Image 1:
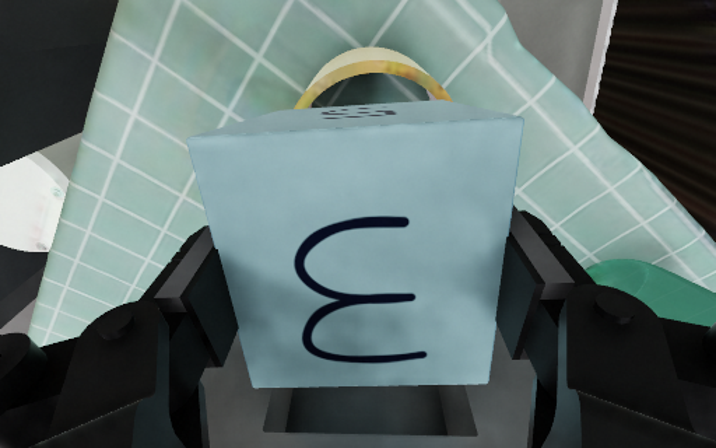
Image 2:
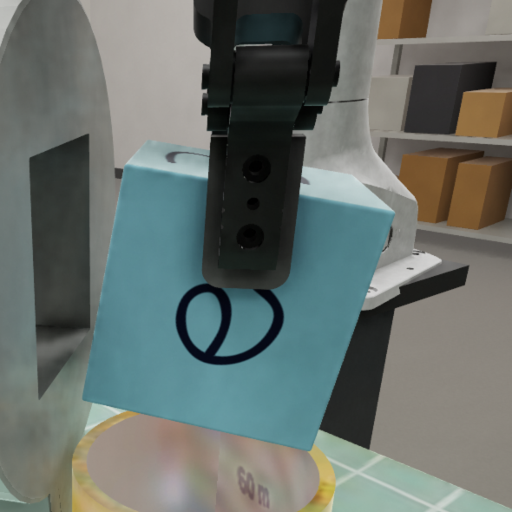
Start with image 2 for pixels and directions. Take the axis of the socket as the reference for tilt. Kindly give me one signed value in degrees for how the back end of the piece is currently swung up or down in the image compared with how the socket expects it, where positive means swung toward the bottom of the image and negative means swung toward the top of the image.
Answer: +8°
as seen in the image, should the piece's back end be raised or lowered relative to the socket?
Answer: it should be raised.
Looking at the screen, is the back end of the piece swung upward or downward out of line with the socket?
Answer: downward
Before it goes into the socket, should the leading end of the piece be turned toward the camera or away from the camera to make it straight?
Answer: away
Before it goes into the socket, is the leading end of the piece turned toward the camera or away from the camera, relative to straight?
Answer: toward
